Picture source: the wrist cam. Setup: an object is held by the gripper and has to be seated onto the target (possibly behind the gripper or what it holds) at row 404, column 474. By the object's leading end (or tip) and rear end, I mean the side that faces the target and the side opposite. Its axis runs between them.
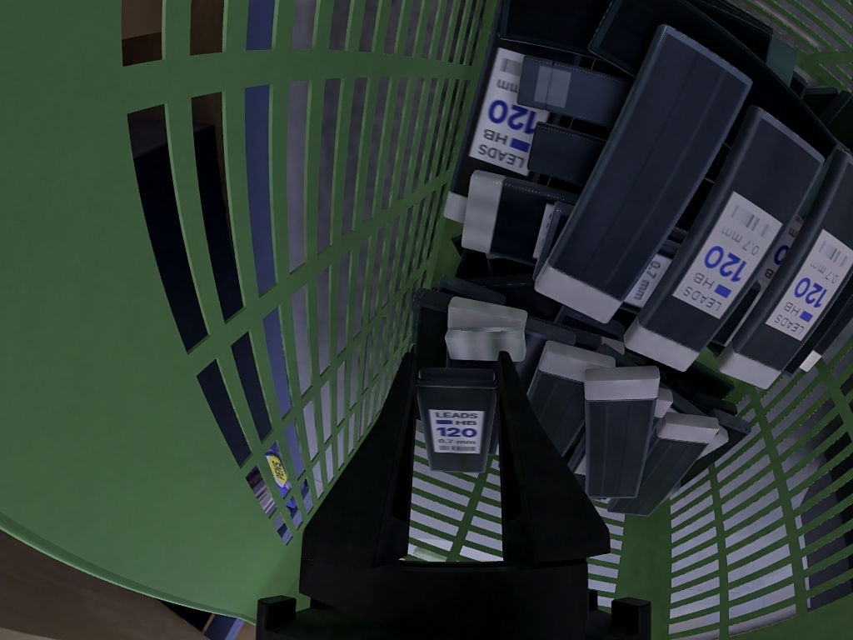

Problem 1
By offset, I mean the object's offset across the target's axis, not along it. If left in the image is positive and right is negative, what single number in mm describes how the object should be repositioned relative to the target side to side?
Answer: -5.0 mm
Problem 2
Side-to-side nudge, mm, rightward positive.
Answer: 5.0 mm
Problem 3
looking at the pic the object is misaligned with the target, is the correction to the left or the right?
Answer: to the right
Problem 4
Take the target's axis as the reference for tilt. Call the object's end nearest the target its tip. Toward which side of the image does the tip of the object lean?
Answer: Left
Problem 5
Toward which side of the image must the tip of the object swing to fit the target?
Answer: Right
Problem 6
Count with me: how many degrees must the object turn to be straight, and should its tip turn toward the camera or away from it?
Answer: 5 degrees, away from the camera.
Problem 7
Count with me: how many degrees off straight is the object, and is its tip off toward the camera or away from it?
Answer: 5 degrees, toward the camera.
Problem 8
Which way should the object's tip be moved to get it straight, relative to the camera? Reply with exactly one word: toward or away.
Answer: away
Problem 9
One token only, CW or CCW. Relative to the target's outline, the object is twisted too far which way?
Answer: CCW
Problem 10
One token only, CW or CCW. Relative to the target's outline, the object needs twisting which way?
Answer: CW
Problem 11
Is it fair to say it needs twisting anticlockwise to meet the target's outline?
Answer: No
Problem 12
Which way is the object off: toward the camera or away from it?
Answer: Away from the camera, 2.5 mm.
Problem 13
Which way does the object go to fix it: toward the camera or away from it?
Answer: Toward the camera, 2.5 mm.
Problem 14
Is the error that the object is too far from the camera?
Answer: Yes
